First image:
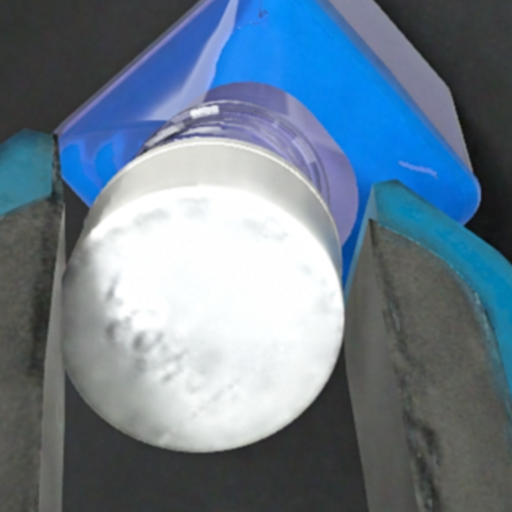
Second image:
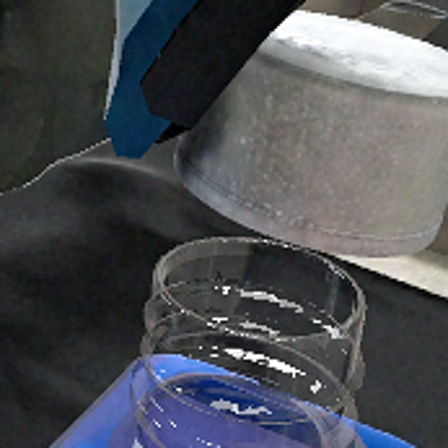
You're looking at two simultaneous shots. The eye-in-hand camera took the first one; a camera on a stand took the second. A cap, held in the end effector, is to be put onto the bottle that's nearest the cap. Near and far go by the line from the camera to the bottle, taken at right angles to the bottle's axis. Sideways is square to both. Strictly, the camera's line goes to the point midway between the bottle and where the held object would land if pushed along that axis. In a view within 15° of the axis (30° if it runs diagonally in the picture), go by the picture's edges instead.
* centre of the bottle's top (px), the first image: (205, 228)

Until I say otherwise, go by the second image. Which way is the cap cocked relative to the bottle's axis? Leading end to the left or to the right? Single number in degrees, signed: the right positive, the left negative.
-7.5
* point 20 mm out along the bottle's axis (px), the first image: (180, 265)
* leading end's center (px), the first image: (211, 262)
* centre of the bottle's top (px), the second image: (257, 281)
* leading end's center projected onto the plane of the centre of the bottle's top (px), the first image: (229, 231)
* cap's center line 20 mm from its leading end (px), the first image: (201, 316)
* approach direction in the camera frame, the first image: [0.05, -0.18, 0.98]

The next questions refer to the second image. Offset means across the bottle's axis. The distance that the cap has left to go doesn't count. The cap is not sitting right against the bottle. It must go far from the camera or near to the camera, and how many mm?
Near to the camera, by 2.0 mm.

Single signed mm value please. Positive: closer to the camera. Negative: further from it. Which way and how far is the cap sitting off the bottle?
-2.0
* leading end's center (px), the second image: (299, 189)
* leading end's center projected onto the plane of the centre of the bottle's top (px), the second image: (281, 280)

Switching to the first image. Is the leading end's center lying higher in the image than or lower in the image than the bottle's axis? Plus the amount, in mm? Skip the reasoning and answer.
lower, 0.4 mm

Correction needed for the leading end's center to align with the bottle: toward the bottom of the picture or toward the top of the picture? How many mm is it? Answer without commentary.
up, 0.4 mm
